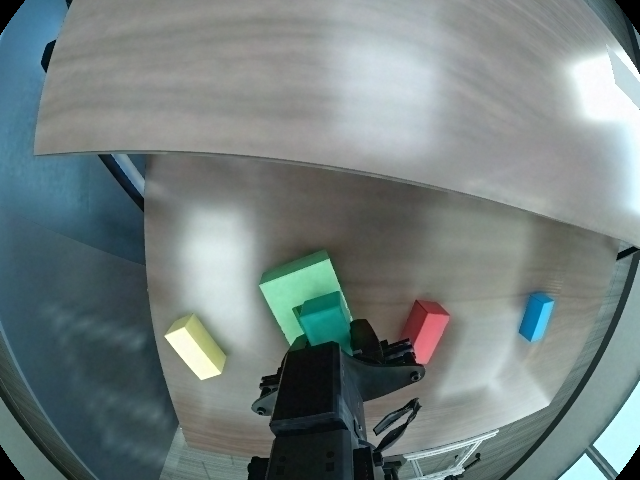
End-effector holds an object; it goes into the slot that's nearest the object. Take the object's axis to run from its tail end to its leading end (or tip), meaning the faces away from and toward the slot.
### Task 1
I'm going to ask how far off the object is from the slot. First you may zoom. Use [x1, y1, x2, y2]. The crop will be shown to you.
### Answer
[230, 220, 420, 410]
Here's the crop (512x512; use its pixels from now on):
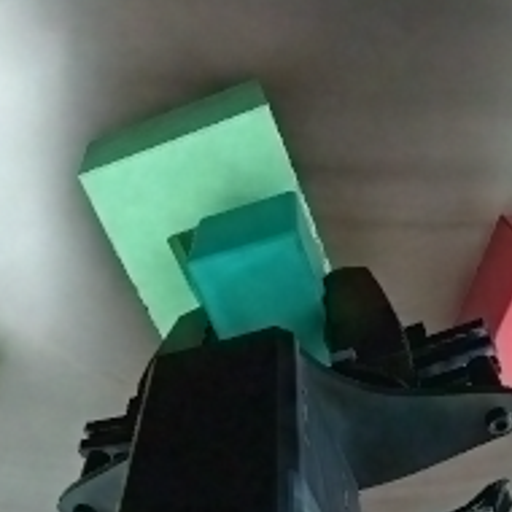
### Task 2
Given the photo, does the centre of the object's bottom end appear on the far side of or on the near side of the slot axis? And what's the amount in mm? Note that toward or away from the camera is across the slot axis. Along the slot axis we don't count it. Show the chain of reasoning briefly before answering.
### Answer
Leading end at (281, 292), slot at (246, 298)
Gap along the axis ≈ 16.6 mm
Pushed straight in, it lands at (273, 264)
Its miss has a component of 28.4 px to the near side
Scale that way ≈ 2.61 px/mm
Offset = 28.4 / 2.61 = 10.9 mm
So: Near side, 10.9 mm
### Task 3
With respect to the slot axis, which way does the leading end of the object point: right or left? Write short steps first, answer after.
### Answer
Leading end at (281, 292)
10 mm back along its center line: (280, 310)
If it were straight, that would be at (285, 312)
The difference has a component of 4.7 px left
At about 3.58 px/mm, that's 4.7 / 3.58 = 1.3 mm
Its tail end leans asin(1.3 / 10) = 7° that way, so its leading end points right
So: Right
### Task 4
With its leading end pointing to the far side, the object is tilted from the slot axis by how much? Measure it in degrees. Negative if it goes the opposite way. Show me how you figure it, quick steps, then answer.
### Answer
Leading end at (281, 292)
10 mm back along its center line: (280, 310)
If it were straight, that would be at (285, 312)
The difference has a component of 2.8 px to the near side
At about 2.84 px/mm, that's 2.8 / 2.84 = 1.0 mm
Its tail end leans asin(1.0 / 10) = 6° that way, so its leading end points to the far side
So: +6
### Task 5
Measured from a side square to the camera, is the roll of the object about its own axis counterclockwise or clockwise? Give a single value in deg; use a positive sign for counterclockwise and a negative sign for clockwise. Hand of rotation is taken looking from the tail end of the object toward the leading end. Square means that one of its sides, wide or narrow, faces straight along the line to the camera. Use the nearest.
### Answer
+20
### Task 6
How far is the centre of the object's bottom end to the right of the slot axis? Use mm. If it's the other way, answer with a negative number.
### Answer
+10.6
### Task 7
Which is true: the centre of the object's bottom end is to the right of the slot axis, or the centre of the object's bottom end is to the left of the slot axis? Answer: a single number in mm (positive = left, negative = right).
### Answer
-10.6
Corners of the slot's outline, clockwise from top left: (165, 237), (258, 203), (319, 350), (236, 379)
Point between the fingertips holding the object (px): (280, 309)
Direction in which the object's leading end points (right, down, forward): [0.06, -0.17, 0.98]
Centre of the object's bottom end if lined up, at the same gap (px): (251, 328)
